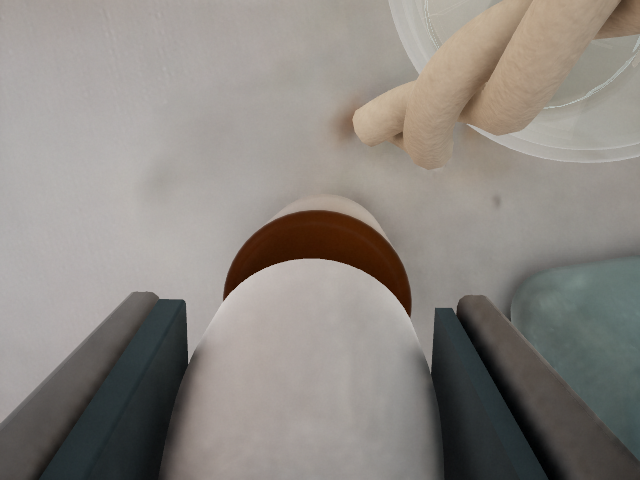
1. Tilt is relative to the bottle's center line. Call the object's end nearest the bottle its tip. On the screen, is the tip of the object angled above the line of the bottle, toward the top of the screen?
Yes

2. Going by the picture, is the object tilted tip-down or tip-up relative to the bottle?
tip-up

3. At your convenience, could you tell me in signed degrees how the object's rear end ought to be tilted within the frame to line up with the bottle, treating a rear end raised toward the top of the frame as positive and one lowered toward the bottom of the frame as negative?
+6.2°

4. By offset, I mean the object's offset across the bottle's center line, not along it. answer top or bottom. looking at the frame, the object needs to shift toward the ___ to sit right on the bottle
top

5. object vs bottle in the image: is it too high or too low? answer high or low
low
